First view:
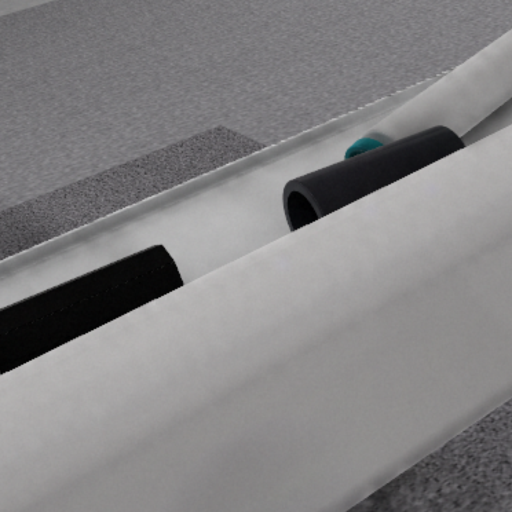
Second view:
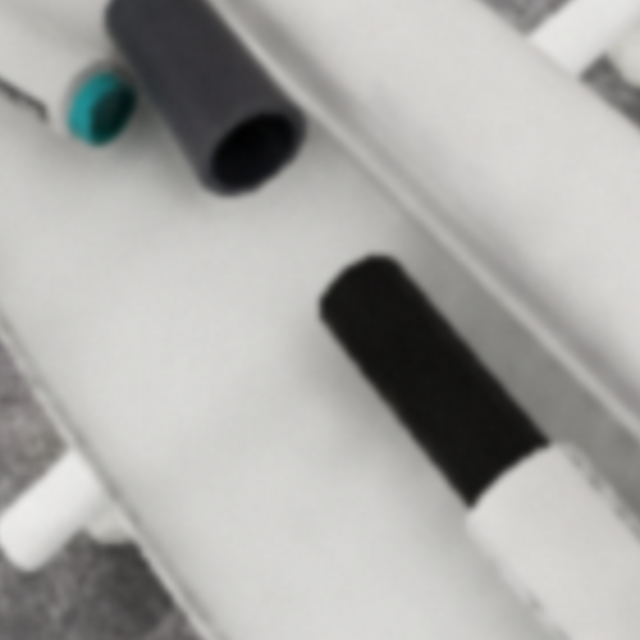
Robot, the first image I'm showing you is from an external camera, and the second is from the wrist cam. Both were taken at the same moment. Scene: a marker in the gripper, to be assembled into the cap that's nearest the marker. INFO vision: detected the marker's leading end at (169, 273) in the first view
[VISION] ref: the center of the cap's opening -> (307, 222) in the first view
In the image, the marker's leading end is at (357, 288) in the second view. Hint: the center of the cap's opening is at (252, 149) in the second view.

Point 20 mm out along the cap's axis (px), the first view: (226, 257)
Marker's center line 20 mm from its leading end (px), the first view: (78, 313)
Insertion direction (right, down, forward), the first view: [0.82, -0.36, 0.44]
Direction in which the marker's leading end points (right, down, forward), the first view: [0.81, -0.37, 0.46]
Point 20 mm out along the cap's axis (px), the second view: (315, 234)
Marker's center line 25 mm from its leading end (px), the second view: (459, 414)
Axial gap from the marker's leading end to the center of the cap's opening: 32.8 mm
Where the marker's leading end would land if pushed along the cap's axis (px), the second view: (249, 143)
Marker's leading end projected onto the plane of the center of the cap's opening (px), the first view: (306, 216)

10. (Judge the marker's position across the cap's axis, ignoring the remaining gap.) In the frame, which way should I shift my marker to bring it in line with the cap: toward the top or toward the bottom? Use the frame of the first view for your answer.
bottom

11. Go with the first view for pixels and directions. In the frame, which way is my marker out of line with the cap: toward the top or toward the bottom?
top

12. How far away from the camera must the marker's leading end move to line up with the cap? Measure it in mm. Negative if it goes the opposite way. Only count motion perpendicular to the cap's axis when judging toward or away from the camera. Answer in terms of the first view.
1.0

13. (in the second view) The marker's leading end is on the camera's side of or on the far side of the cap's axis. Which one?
Camera's side

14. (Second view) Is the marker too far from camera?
No

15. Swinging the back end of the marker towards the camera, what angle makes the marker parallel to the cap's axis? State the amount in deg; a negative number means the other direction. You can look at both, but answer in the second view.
-0.3
